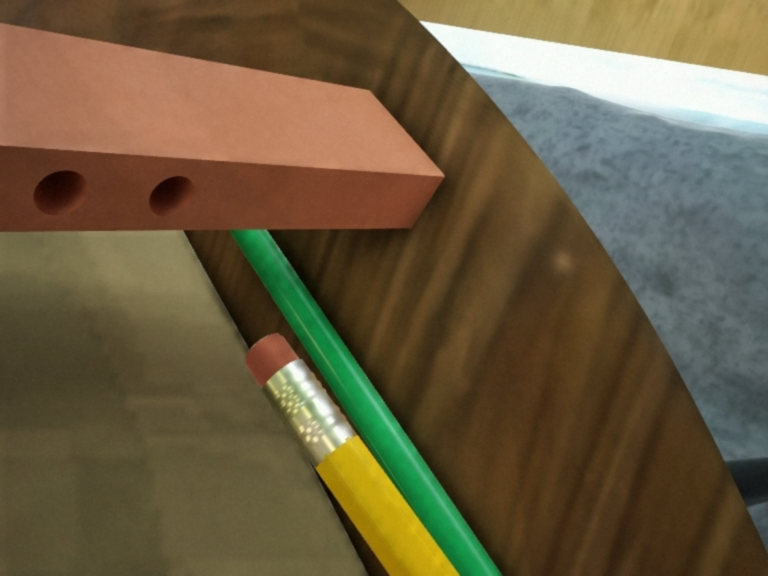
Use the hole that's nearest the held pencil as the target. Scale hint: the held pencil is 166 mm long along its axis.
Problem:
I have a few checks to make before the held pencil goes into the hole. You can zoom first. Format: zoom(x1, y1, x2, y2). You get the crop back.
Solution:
zoom(0, 120, 450, 570)
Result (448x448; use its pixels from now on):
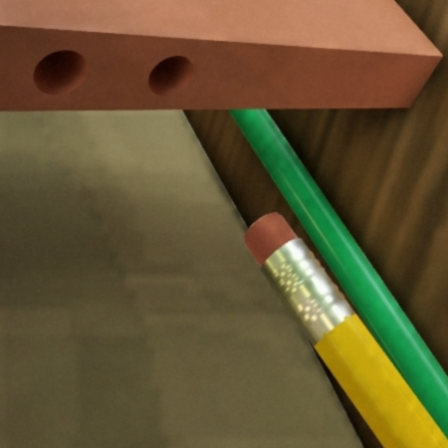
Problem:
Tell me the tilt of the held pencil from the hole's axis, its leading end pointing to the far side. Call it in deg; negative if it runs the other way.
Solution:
-12
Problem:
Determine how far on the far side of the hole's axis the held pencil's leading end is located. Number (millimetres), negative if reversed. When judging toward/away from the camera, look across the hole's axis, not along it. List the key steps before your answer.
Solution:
Leading end at (259,224), hole at (171,76)
Gap along the axis ≈ 32.9 mm
Pushed straight in, it lands at (172,74)
Its miss has a component of 0.7 px to the near side
Scale that way ≈ 4.31 px/mm
Offset = 0.7 / 4.31 = 0.2 mm
Answer: -0.2
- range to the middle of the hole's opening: 11.9 cm
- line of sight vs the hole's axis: 46 degrees
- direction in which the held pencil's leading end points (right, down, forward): [-0.60, -0.75, 0.26]
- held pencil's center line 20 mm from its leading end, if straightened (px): (326,340)
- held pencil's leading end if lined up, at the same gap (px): (257,225)
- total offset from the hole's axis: 0.4 mm
